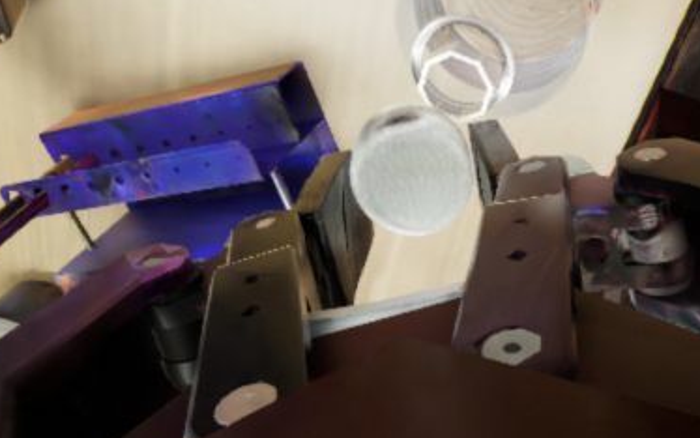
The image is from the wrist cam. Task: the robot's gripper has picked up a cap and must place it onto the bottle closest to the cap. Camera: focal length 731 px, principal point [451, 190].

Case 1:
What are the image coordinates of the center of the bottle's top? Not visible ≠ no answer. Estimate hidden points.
[454, 88]
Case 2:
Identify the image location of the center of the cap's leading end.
[411, 160]
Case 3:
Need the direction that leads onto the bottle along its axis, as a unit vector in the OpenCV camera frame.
[0.26, -0.51, 0.82]
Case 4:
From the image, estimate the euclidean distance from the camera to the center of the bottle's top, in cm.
20.1 cm
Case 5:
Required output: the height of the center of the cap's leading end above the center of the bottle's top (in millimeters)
44.1
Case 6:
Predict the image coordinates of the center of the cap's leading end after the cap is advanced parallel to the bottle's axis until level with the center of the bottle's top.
[461, 83]
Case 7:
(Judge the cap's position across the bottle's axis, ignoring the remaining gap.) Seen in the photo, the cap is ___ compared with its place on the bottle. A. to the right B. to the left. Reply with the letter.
A
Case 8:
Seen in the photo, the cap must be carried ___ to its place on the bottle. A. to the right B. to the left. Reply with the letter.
B
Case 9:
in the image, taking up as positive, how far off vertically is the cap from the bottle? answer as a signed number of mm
+1.6 mm
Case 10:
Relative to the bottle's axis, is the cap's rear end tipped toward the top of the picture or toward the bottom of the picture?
Up
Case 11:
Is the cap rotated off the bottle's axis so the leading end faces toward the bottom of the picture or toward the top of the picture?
Down
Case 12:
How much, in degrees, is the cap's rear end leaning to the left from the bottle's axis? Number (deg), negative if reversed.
-15.8
